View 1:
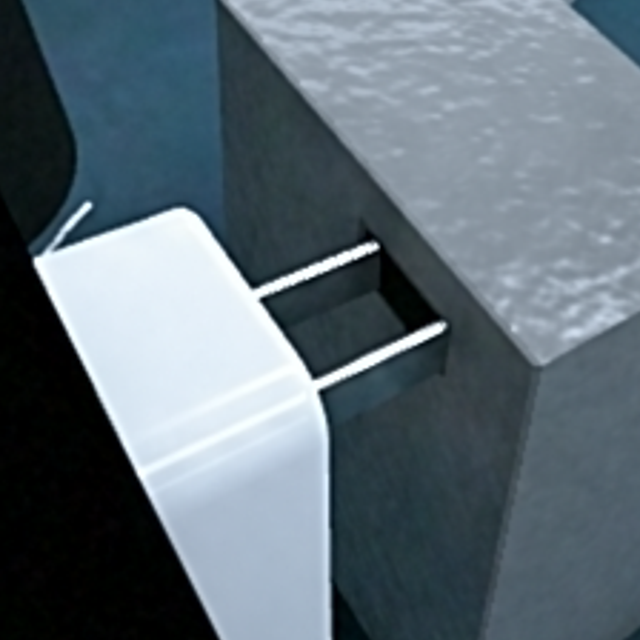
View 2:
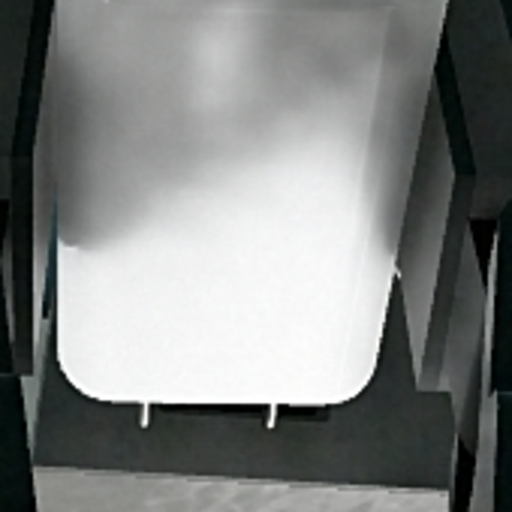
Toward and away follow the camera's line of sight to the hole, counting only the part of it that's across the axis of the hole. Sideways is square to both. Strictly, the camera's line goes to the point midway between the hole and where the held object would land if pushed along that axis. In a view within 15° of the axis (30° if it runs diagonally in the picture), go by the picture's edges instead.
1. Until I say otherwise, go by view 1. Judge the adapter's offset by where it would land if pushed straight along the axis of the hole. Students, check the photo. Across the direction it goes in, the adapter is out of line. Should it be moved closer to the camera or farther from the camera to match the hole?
Farther
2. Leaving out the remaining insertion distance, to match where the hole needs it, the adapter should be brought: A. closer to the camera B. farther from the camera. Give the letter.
B
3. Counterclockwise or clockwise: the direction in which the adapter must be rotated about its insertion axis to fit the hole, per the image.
clockwise
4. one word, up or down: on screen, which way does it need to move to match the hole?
up
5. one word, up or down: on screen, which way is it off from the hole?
down
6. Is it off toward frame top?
No
